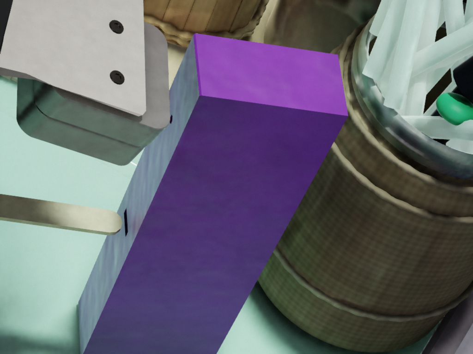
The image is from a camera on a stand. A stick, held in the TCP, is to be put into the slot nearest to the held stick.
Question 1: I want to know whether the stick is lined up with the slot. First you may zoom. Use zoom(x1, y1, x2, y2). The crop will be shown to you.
zoom(10, 160, 150, 300)
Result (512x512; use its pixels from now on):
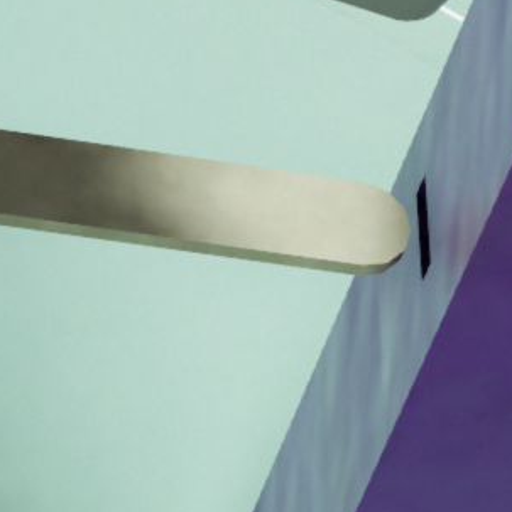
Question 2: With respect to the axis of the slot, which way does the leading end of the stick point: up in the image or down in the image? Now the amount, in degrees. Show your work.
Leading end at (408, 235)
30 mm back along its center line: (106, 192)
If it were straight, that would be at (105, 200)
The difference has a component of 8.1 px up in the image
At about 10.39 px/mm, that's 8.1 / 10.39 = 0.8 mm
Its rear end leans asin(0.8 / 30) = 2° that way, so its leading end points down in the image
=> 2° down
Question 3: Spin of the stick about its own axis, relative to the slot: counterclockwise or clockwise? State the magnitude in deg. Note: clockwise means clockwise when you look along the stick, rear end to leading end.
5° clockwise
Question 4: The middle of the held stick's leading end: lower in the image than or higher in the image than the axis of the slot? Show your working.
Leading end at (408, 235), slot at (423, 228)
Gap along the axis ≈ 2.2 mm
Pushed straight in, it lands at (430, 238)
Its miss has a component of 8.9 px down in the image
Scale that way ≈ 10.21 px/mm
Offset = 8.9 / 10.21 = 0.9 mm
=> lower
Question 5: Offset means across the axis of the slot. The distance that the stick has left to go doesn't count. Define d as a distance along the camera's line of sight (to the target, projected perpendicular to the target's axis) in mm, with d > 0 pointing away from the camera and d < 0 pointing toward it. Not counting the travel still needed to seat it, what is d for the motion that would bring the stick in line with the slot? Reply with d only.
3.2
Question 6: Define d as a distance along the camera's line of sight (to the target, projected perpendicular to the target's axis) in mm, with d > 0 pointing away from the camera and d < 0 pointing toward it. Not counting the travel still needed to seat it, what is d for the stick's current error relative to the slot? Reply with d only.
-3.2
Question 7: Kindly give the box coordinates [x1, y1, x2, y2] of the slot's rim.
[416, 174, 430, 282]
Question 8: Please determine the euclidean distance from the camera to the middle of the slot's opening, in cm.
63.8 cm
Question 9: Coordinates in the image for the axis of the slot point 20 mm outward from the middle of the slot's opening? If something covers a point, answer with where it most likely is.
(224, 205)
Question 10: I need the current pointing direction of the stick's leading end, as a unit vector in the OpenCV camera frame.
[0.95, 0.15, 0.29]
